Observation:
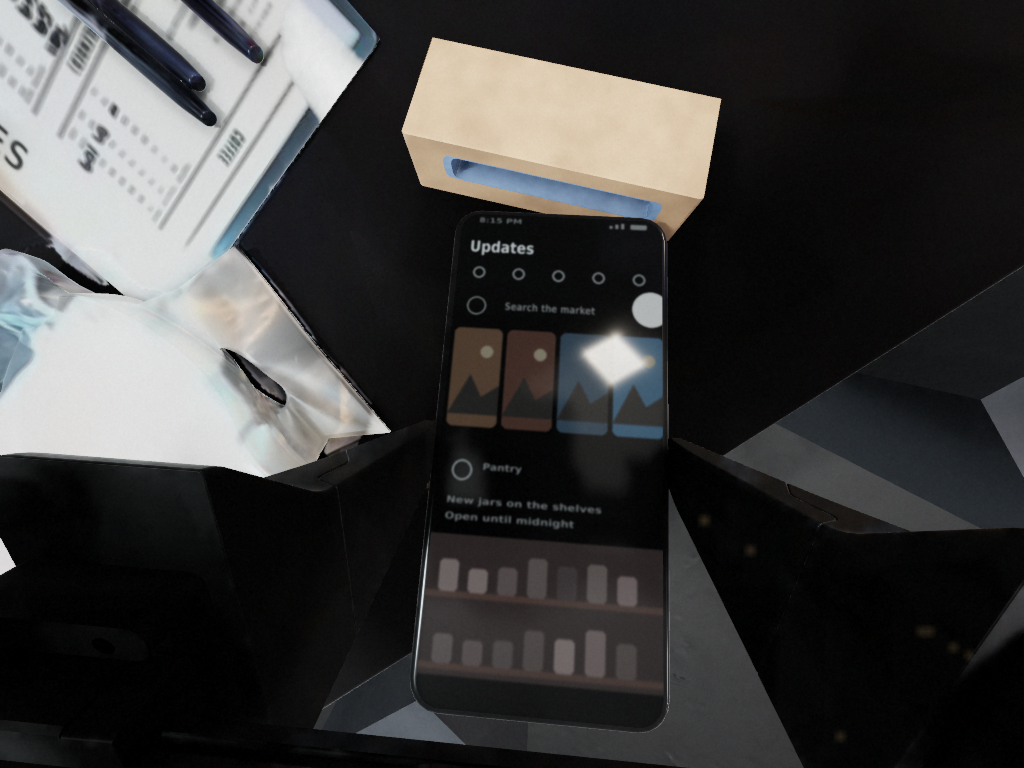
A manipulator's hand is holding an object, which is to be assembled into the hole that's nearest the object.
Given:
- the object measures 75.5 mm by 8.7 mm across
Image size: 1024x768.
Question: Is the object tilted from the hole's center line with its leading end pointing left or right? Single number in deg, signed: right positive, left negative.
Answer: -10
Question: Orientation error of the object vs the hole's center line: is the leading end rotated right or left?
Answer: Left
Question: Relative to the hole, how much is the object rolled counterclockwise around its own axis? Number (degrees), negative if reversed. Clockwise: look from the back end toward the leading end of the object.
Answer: +2
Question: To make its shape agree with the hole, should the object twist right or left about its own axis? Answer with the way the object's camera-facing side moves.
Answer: Right
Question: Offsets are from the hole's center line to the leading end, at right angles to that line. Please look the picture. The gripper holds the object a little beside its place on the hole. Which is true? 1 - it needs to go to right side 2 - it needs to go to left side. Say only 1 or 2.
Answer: 2
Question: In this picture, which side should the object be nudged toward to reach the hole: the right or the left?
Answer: It should be nudged toward the left.
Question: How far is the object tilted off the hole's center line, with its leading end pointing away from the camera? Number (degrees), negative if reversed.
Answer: +1
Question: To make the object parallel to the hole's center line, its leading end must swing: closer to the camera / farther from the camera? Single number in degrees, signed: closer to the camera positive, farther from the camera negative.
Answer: +1
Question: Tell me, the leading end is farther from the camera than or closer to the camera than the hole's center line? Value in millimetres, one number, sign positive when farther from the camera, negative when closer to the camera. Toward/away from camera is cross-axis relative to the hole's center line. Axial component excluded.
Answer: -2
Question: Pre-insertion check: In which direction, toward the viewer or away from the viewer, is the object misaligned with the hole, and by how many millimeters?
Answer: Toward the viewer, 2 mm
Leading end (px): [560, 218]
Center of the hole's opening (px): [550, 189]
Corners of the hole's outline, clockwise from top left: [449, 157], [656, 203], [645, 220], [454, 177]
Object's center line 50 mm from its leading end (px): [553, 350]
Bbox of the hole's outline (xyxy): [449, 157, 656, 220]
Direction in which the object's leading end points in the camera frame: [0.07, -0.99, 0.16]
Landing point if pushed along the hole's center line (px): [566, 190]
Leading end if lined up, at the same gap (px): [543, 217]
